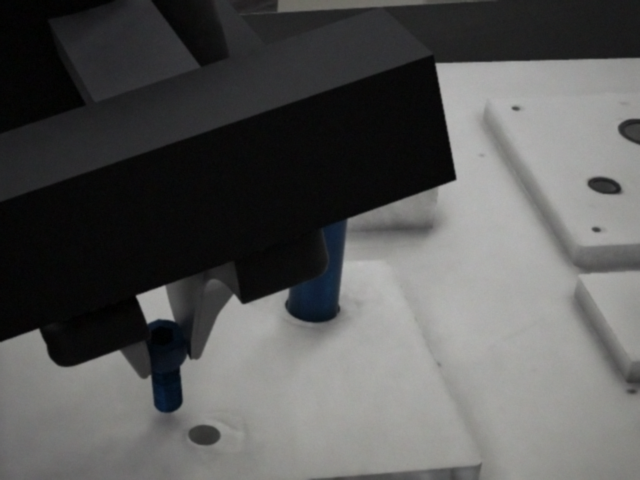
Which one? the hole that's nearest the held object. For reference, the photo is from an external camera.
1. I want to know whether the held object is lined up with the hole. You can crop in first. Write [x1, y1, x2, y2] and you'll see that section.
[60, 290, 240, 470]
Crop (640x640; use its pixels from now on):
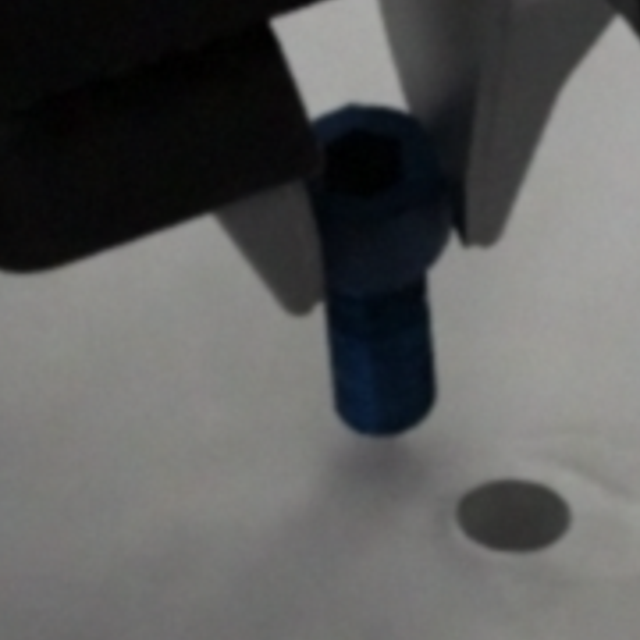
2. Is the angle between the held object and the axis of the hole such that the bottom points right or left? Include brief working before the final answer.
Bottom at (386, 401)
20 mm back along its center line: (369, 234)
If it were straight, that would be at (395, 197)
The difference has a component of 23.6 px left
At about 12.96 px/mm, that's 23.6 / 12.96 = 1.8 mm
Its tail end leans asin(1.8 / 20) = 5° that way, so its bottom points right
So: right
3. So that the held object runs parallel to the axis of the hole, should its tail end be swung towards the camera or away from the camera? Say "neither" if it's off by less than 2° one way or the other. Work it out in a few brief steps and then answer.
Bottom at (386, 401)
20 mm back along its center line: (369, 234)
If it were straight, that would be at (395, 197)
The difference has a component of 32.8 px towards the camera
At about 7.65 px/mm, that's 32.8 / 7.65 = 4.3 mm
Its tail end leans asin(4.3 / 20) = 12° that way, so its bottom points away from the camera
So: away
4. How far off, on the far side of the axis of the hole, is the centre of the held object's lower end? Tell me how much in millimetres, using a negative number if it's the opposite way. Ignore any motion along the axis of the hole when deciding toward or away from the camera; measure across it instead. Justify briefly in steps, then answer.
Bottom at (386, 401), hole at (513, 514)
Gap along the axis ≈ 4.6 mm
Pushed straight in, it lands at (384, 447)
Its miss has a component of 61.2 px away from the camera
Scale that way ≈ 7.92 px/mm
Offset = 61.2 / 7.92 = 7.7 mm
So: 7.7
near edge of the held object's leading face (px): (384, 441)
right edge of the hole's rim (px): (570, 517)
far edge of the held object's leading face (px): (387, 361)
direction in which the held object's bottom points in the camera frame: [0.00, 0.71, 0.70]
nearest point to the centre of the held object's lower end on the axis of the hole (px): (516, 468)
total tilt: 13°
